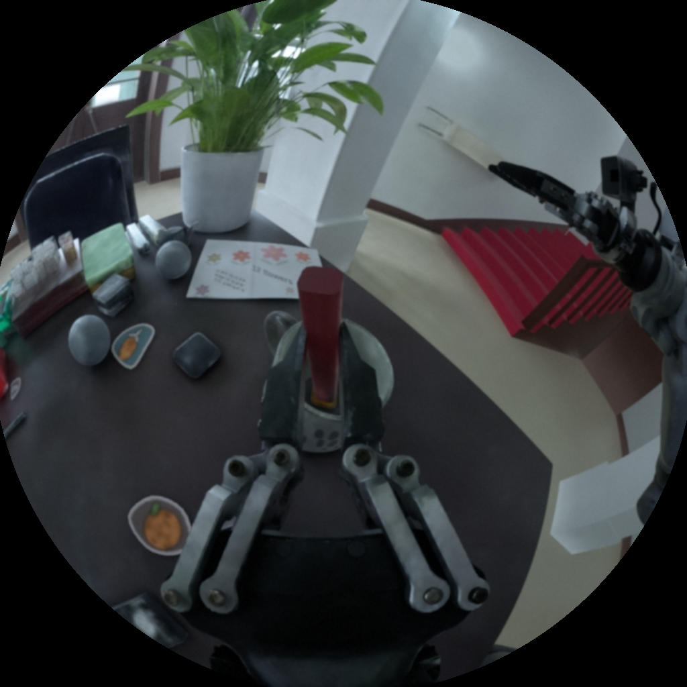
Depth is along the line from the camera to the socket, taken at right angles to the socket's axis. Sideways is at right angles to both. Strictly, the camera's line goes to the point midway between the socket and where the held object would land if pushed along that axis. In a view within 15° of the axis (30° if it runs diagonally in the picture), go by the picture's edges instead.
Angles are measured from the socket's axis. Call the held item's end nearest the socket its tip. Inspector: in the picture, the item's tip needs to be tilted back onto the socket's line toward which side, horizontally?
Left
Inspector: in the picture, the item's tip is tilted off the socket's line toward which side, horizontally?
Right
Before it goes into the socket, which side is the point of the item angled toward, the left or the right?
It's angled toward the right.
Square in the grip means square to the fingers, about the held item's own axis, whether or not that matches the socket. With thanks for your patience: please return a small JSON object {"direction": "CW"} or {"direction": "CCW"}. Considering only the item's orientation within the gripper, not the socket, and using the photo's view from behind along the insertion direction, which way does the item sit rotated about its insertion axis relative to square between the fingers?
{"direction": "CW"}
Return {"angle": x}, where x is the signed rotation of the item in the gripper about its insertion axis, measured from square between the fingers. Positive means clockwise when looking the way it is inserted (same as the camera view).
{"angle": 12}
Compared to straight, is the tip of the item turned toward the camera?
No
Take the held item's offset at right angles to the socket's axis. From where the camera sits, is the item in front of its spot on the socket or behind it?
in front
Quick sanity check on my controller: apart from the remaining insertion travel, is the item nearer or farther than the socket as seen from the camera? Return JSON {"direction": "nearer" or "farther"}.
{"direction": "nearer"}
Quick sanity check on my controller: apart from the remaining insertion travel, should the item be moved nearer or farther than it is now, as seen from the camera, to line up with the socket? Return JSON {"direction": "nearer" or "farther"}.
{"direction": "farther"}
